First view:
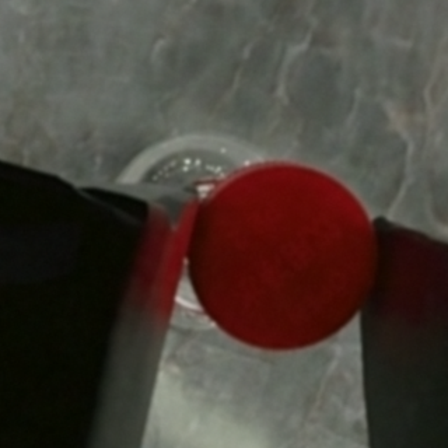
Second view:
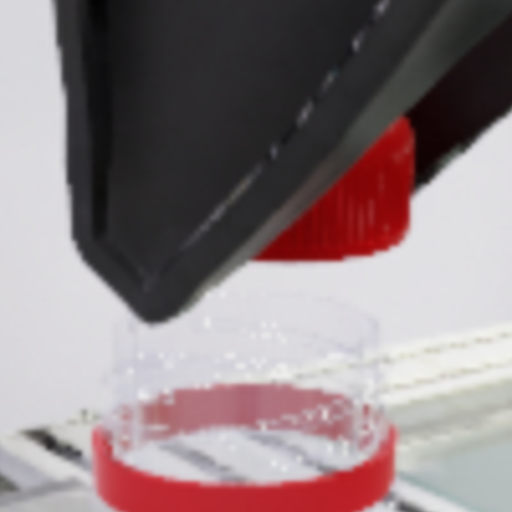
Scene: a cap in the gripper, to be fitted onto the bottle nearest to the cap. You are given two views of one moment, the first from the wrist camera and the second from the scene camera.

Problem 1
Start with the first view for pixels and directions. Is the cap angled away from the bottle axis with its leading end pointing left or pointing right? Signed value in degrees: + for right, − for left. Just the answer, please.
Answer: 2
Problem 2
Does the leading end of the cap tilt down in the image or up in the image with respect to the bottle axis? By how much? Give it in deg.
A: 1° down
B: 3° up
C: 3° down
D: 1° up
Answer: B
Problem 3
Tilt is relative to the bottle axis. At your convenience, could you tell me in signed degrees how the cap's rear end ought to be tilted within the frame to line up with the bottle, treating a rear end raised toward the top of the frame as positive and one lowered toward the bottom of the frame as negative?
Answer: +3°
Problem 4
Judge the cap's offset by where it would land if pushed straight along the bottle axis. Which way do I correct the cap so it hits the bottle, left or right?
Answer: left
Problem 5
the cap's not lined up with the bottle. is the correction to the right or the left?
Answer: to the left
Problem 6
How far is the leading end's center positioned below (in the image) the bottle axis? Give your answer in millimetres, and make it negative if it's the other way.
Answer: -3
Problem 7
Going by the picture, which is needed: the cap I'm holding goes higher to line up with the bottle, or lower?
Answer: lower
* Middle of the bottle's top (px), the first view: (220,259)
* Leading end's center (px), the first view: (276,249)
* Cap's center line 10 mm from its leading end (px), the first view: (285,260)
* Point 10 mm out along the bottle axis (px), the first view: (224,267)
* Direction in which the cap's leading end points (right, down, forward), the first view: [-0.11, 0.12, 0.99]
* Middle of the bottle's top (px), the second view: (250,324)
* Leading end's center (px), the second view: (261,217)
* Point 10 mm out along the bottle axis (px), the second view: (251,222)
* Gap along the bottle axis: 8 mm
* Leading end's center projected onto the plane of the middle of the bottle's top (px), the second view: (260,299)
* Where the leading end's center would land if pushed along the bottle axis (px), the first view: (268,244)
